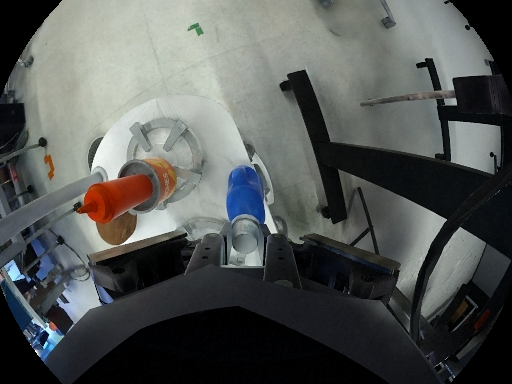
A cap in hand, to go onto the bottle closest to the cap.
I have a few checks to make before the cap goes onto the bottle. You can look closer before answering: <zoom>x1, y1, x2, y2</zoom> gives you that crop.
<zoom>190, 180, 290, 280</zoom>
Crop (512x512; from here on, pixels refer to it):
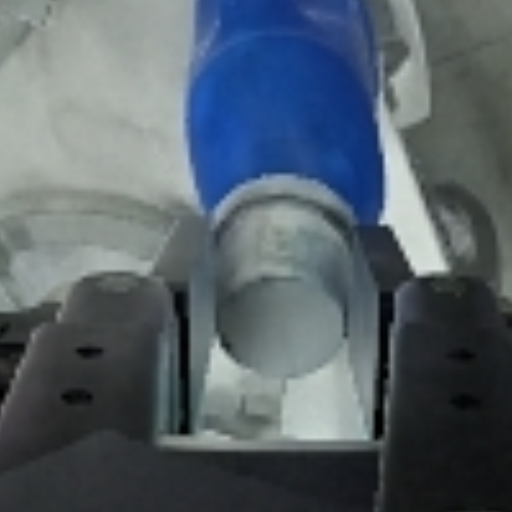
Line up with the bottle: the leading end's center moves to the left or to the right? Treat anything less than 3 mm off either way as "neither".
neither
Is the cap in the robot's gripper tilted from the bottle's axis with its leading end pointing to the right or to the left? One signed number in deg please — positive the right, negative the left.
1
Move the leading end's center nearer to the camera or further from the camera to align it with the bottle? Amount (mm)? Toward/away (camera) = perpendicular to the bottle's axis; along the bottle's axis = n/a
0 mm
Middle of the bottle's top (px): (283, 182)
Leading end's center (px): (283, 242)
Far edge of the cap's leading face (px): (284, 305)
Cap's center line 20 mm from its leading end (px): (281, 313)
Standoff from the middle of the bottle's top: 23 mm
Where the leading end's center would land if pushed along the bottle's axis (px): (283, 183)
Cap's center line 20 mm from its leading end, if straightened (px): (284, 305)
